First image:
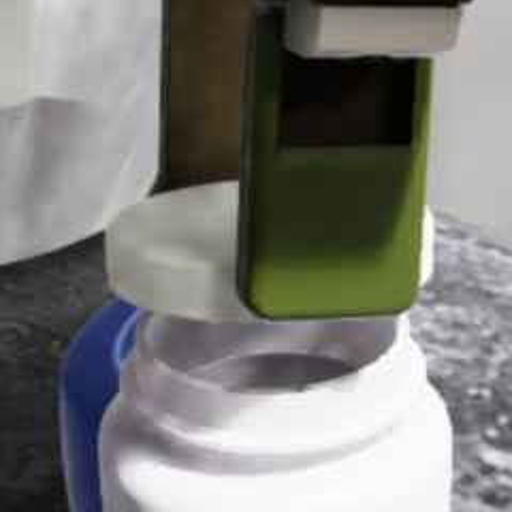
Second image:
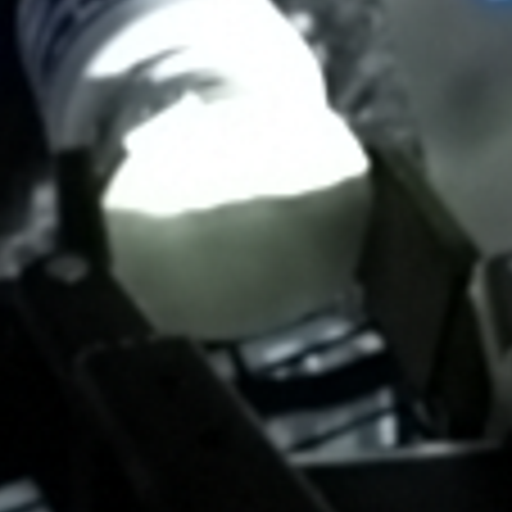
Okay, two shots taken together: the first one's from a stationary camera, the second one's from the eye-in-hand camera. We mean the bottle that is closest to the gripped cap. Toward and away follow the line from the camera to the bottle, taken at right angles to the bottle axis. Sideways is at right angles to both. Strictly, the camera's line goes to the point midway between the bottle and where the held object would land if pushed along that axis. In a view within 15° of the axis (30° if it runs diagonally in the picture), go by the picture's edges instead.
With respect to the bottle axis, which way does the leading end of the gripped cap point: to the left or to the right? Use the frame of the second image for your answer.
Right

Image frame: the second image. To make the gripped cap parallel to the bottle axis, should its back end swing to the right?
Yes

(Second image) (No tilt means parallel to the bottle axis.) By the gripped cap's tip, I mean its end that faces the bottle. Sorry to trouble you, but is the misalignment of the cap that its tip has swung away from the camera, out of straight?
Yes

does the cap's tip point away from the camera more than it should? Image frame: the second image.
yes
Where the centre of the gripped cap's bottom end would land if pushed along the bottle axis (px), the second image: (215, 177)

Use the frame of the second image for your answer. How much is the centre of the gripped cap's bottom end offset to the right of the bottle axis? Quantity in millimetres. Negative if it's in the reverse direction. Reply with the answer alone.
-0.4

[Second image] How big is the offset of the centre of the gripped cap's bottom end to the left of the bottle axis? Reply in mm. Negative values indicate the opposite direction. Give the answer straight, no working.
0.4
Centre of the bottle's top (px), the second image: (218, 178)
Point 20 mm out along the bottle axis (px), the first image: (268, 188)
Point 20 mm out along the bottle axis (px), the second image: (257, 251)
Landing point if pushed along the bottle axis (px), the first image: (272, 324)
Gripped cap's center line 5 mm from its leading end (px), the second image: (235, 222)
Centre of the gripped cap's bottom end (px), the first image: (271, 271)
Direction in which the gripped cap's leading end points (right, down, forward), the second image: [-0.04, -0.50, 0.86]
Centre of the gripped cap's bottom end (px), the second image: (229, 204)

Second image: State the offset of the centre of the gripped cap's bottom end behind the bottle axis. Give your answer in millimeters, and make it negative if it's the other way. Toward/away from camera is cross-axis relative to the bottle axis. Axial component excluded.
-0.4
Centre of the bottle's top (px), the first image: (272, 326)

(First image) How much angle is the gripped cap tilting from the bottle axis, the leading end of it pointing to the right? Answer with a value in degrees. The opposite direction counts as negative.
0.6

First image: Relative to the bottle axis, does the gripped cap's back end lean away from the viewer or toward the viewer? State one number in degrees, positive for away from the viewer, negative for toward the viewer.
8.3

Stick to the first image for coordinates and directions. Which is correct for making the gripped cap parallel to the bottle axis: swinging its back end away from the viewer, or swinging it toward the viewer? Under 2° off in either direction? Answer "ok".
Toward
